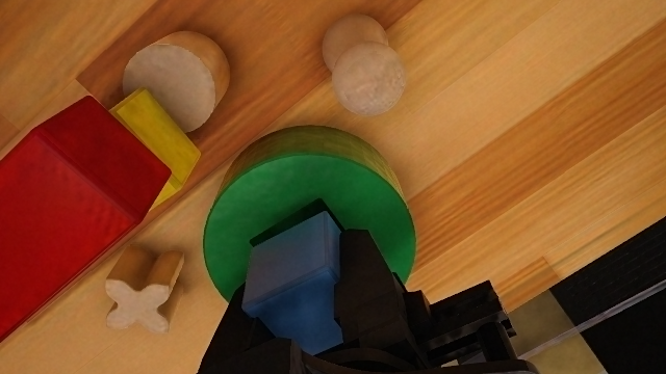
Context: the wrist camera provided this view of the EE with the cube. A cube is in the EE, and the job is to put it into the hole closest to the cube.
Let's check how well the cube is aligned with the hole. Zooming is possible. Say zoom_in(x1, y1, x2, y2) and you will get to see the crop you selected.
zoom_in(150, 120, 390, 360)
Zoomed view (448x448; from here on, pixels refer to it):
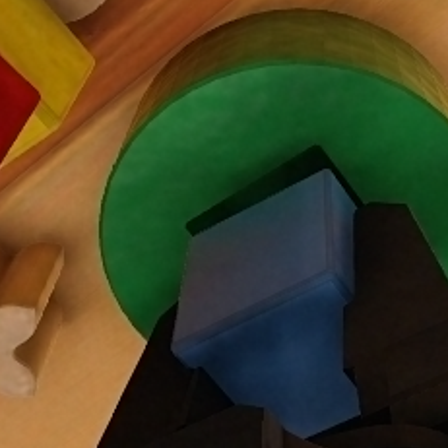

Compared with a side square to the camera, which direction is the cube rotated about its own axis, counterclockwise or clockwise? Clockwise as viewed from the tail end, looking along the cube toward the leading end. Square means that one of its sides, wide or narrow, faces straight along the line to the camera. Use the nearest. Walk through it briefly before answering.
Across its leading end, its midline runs from [236, 293] to [372, 226]
Square to the camera, that would run from [222, 261] to [382, 260]
So it's rolled about 31° counterclockwise
Final answer: Counterclockwise

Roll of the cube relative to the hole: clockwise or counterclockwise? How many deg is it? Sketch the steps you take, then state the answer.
Across its leading end, its midline runs from [236, 293] to [372, 226]
Matched to the hole, that would run from [238, 296] to [370, 224]
So it's rolled about 3° clockwise
Final answer: Clockwise, 3 degrees

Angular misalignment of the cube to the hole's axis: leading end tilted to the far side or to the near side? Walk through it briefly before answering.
If it were straight, the cube would be seen about 33° from end-on
It's seen about 38° from end-on
Its tail end leans 38 - 33 = 5° to the far side, so its leading end points to the near side
Final answer: Near side

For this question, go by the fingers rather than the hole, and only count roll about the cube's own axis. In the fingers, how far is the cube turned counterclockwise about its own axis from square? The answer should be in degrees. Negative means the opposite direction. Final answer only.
+1

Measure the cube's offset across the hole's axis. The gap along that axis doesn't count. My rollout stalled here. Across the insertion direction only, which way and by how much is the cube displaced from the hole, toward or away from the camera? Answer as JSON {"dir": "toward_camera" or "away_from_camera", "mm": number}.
{"dir": "toward_camera", "mm": 5.9}

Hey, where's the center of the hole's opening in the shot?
[299, 246]

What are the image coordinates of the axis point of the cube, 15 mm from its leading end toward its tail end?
[303, 317]

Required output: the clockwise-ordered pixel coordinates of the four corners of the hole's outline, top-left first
[182, 224], [317, 142], [411, 268], [282, 341]

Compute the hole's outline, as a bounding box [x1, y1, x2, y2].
[182, 142, 411, 341]

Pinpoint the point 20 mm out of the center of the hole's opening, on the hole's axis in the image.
[298, 307]

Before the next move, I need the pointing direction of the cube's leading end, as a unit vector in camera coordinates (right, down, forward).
[-0.04, -0.50, 0.87]

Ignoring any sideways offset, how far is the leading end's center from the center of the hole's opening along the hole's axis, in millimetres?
14.2 mm

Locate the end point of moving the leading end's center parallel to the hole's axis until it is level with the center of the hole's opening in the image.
[303, 220]

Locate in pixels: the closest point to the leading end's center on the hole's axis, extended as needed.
[298, 288]
